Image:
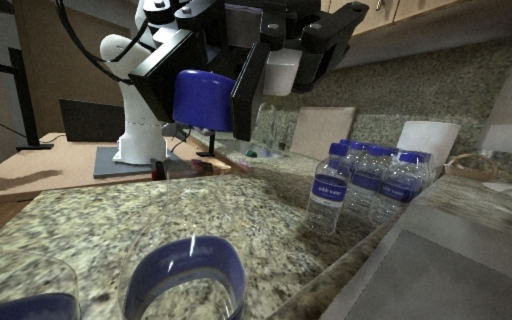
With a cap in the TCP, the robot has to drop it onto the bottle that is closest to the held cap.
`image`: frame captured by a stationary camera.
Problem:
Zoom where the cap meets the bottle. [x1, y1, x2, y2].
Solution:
[110, 90, 270, 250]
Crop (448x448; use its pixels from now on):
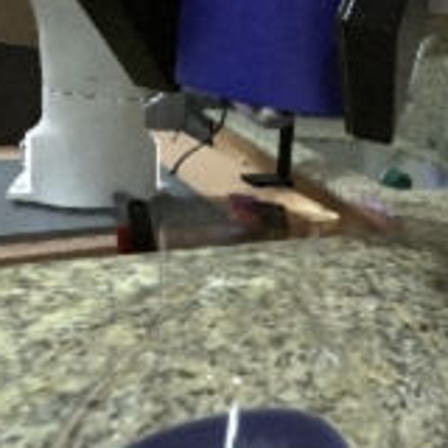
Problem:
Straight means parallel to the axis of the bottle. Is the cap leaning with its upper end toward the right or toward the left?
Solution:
Its upper end is leaning toward the right.
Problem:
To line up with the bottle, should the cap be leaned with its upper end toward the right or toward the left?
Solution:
Its upper end should be leaned toward the left.
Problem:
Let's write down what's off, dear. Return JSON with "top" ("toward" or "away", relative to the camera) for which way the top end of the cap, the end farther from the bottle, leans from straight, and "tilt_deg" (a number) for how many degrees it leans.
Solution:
{"top": "toward", "tilt_deg": 2}
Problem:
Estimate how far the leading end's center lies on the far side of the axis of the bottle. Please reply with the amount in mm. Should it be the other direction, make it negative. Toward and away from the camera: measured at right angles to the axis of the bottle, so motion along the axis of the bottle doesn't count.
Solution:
1.1
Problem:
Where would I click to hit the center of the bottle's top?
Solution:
[244, 225]
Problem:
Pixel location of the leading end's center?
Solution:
[280, 99]
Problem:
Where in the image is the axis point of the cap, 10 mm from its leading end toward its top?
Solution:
[287, 37]
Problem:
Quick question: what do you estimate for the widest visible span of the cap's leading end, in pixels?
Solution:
200
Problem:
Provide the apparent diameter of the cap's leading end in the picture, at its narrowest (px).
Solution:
19
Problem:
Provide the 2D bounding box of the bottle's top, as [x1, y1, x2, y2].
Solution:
[159, 204, 317, 254]
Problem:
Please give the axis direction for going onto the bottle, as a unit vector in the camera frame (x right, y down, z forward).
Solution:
[-0.14, 0.96, 0.24]
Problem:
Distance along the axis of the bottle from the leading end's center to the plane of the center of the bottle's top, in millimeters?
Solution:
22.1 mm
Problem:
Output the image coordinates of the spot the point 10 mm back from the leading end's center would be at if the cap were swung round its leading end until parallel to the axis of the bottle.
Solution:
[284, 37]
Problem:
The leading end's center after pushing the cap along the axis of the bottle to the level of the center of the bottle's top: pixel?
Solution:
[271, 224]
